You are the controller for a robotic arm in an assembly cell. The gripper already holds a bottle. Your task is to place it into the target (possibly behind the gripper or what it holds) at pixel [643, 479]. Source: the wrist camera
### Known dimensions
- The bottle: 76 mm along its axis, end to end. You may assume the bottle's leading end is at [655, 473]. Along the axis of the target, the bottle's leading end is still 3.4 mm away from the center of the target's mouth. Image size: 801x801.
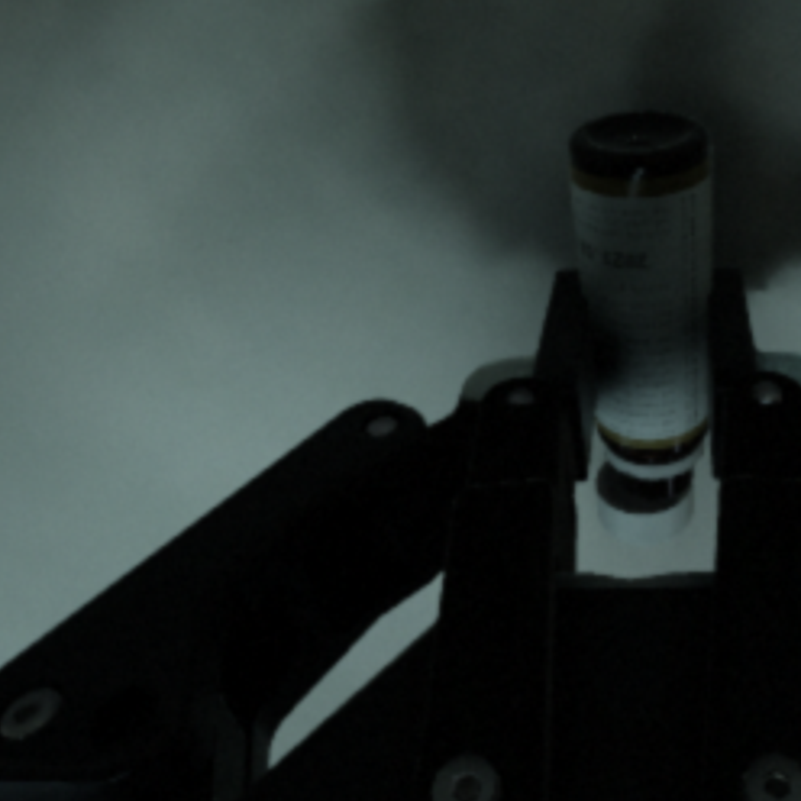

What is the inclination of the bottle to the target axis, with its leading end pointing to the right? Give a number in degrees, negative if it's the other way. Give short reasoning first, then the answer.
Leading end at [655, 473]
50 mm back along its center line: [645, 271]
If it were straight, that would be at [646, 268]
The difference has a component of 0.9 px to the left
At about 5.49 px/mm, that's 0.9 / 5.49 = 0.2 mm
Its back end leans asin(0.2 / 50) = 0° that way
=> 0

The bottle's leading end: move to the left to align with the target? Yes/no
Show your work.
Leading end at [655, 473], target at [643, 479]
Gap along the axis ≈ 3.4 mm
Pushed straight in, it lands at [656, 484]
Its miss has a component of 12.0 px to the right
Scale that way ≈ 4.56 px/mm
Offset = 12.0 / 4.56 = 2.6 mm
=> Yes

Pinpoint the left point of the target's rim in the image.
[603, 481]

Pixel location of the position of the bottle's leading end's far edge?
[654, 447]
